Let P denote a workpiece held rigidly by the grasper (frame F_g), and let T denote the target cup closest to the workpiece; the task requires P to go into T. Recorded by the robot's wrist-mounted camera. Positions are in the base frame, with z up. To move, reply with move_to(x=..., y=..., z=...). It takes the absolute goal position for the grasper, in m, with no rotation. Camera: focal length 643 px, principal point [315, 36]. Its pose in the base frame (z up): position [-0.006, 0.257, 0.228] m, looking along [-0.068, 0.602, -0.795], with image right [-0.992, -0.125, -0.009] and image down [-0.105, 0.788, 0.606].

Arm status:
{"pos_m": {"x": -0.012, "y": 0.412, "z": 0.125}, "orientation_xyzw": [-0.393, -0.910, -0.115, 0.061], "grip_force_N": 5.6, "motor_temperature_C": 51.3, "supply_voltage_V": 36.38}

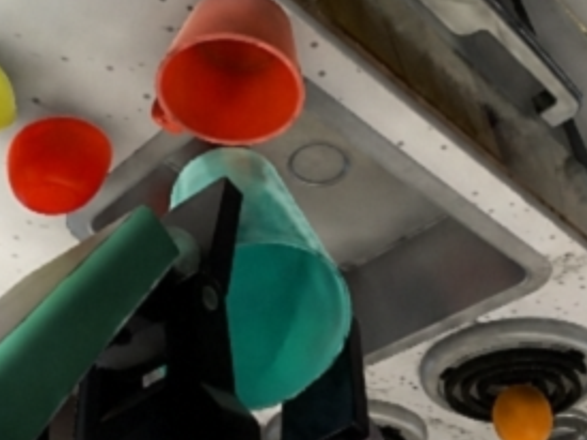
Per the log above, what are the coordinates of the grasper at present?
{"x": -0.012, "y": 0.412, "z": 0.125}
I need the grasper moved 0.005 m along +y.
move_to(x=-0.012, y=0.417, z=0.125)
